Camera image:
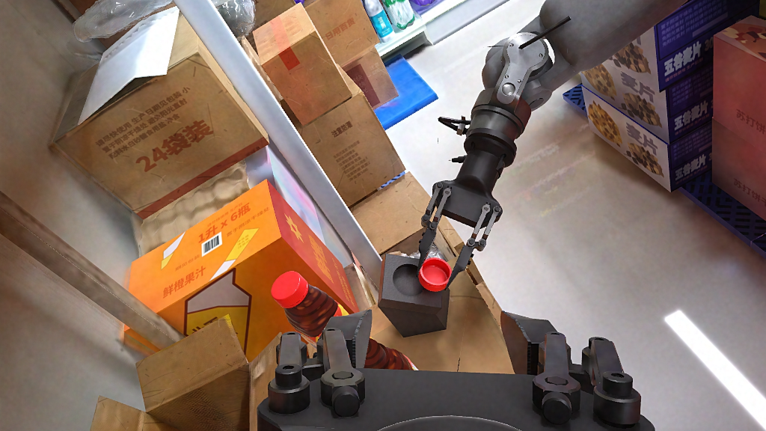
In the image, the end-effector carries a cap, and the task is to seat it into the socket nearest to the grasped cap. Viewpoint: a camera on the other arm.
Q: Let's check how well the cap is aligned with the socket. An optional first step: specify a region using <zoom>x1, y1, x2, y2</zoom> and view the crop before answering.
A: <zoom>370, 220, 480, 330</zoom>
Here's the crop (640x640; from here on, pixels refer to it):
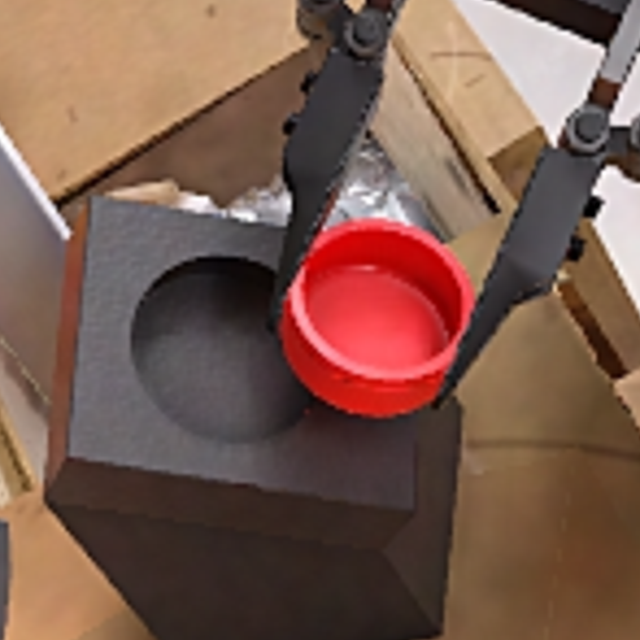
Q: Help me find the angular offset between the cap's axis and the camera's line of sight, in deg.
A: 32°
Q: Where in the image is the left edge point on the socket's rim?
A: (130, 341)
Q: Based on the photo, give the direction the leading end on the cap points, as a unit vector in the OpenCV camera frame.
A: [-0.09, 0.60, 0.80]
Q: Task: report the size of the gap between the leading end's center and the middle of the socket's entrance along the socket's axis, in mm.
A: 18.5 mm
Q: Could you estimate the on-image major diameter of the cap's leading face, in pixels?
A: 179 px
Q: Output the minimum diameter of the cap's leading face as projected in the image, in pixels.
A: 151 px
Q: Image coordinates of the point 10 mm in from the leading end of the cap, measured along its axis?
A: (376, 316)
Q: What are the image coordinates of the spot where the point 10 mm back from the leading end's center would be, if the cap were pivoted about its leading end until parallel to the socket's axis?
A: (381, 322)
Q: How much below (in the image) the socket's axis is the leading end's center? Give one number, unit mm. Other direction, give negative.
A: 3.4
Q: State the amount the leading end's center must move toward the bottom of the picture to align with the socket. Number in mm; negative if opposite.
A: -3.4
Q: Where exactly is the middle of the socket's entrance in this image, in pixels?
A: (228, 348)
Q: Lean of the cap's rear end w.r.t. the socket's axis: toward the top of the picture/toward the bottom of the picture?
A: up
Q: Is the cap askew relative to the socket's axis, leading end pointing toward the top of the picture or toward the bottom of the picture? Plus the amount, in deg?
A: down, 8°
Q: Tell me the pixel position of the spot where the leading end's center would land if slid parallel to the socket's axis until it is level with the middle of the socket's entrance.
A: (345, 370)
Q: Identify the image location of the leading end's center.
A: (368, 339)
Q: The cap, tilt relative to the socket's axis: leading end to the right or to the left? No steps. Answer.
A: right
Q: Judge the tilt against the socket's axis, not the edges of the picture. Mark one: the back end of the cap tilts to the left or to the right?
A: left
